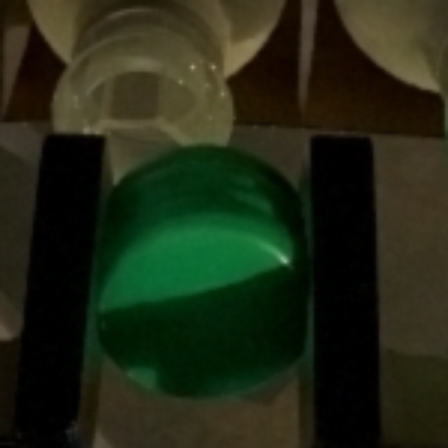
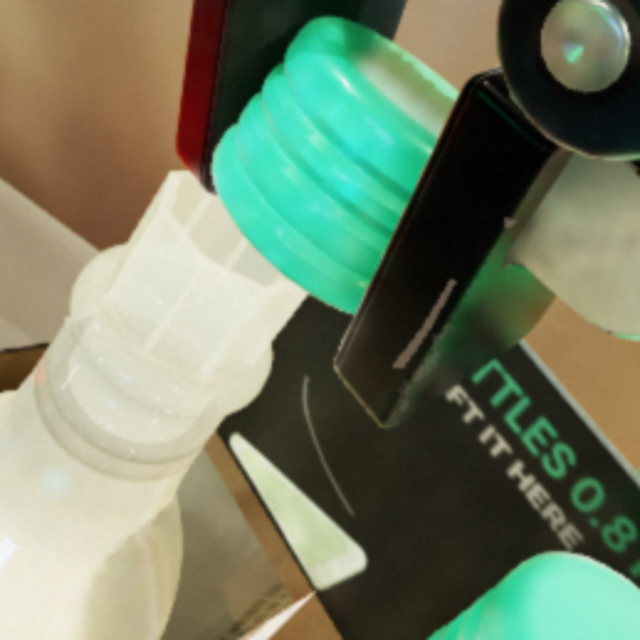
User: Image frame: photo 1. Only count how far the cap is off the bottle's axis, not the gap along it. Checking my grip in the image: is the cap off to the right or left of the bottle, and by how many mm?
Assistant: Right, 8.7 mm

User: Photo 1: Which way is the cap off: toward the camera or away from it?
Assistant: Away from the camera, 1.3 mm.

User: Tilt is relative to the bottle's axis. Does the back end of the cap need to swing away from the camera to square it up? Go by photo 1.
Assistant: Yes

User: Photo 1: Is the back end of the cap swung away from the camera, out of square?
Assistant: No

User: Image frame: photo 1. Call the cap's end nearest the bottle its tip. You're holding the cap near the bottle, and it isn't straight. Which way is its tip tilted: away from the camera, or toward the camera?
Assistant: away
